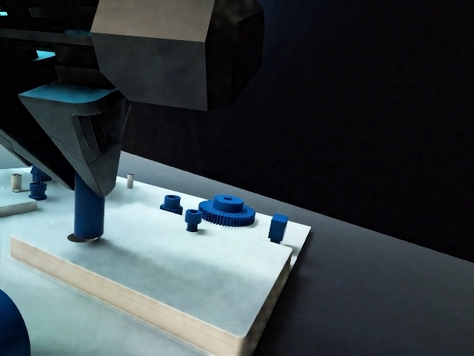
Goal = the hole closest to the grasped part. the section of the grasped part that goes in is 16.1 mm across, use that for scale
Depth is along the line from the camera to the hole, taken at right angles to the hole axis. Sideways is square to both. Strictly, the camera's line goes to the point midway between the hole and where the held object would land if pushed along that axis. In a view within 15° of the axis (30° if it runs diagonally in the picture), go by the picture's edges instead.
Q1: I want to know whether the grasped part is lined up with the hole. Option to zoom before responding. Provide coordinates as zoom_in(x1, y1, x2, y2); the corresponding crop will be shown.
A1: zoom_in(40, 160, 140, 260)
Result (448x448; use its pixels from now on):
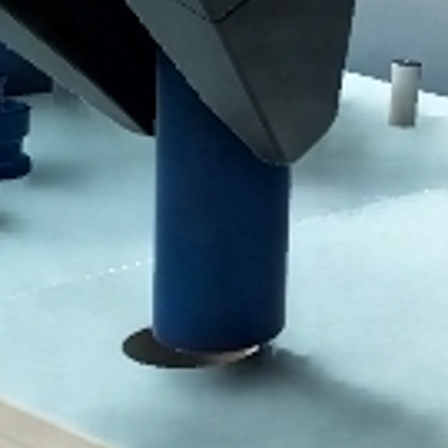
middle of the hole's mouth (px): (193, 341)
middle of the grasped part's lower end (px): (220, 330)
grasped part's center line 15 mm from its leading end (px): (223, 226)
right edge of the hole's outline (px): (261, 339)
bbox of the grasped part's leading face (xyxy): [152, 306, 285, 356]
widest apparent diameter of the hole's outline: 138 px
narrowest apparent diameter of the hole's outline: 48 px
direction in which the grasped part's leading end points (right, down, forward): [-0.14, 0.97, 0.20]
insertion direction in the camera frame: [-0.15, 0.97, 0.16]
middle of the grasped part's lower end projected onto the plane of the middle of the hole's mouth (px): (218, 355)
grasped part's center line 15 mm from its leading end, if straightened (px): (226, 225)

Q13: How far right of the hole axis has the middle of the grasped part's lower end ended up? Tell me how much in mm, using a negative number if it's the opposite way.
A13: 3

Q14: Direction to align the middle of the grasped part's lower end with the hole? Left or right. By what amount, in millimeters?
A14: 3 mm left

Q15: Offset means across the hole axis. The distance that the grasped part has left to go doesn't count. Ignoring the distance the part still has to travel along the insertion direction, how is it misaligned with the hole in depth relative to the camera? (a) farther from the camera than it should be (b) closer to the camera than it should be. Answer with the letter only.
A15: b

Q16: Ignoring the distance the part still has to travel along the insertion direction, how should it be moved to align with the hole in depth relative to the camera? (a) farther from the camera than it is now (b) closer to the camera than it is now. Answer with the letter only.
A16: a

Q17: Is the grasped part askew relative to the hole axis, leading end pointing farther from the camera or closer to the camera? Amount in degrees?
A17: 1° farther

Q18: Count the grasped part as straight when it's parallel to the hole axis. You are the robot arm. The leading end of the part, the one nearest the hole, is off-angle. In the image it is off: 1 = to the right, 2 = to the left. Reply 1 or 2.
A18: 1
